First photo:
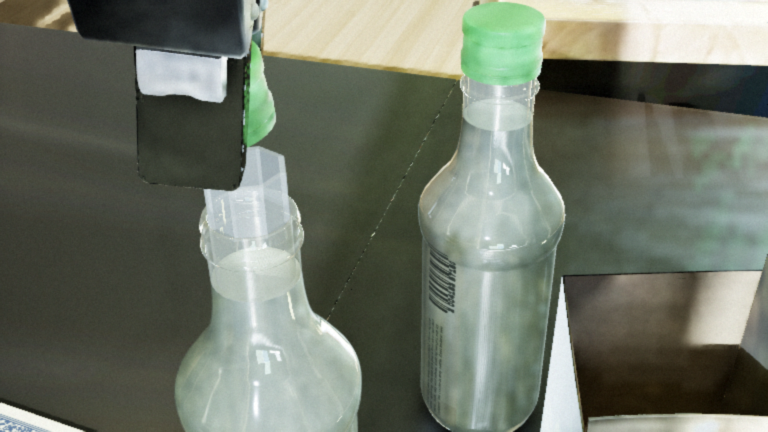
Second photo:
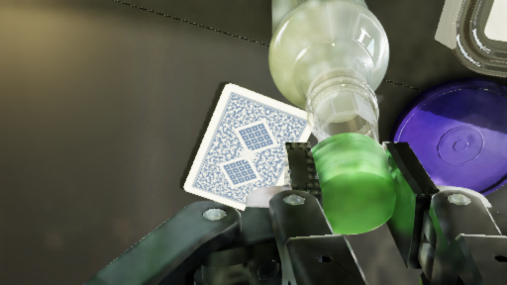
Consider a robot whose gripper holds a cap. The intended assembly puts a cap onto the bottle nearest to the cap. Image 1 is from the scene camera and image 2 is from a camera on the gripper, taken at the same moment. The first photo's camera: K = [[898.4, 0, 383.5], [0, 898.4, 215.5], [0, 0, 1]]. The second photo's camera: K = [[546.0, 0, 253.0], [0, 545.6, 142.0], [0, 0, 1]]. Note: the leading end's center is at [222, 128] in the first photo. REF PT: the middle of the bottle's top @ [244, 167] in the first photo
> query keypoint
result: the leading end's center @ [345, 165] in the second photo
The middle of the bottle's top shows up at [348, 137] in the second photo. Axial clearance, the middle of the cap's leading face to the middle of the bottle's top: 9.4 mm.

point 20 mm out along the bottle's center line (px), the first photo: [235, 89]
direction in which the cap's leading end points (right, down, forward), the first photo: [0.15, 0.80, 0.58]
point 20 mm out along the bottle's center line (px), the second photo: [356, 172]
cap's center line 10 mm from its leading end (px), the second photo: [349, 187]
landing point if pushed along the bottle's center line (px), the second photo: [341, 149]
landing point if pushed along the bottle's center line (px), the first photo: [226, 164]

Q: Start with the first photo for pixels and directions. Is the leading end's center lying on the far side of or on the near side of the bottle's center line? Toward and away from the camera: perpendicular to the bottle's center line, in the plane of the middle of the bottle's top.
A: far side

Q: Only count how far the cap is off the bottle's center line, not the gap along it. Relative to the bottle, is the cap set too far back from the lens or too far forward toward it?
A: Too far back from the lens, 2.5 mm.

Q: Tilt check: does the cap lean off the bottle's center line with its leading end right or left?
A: right

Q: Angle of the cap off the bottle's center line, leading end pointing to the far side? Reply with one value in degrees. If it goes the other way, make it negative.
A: 0

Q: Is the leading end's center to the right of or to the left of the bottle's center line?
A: left

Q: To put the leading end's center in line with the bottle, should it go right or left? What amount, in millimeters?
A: right, 3.9 mm

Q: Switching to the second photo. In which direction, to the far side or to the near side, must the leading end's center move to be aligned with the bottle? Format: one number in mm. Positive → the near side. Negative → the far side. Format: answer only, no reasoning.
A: 3.7
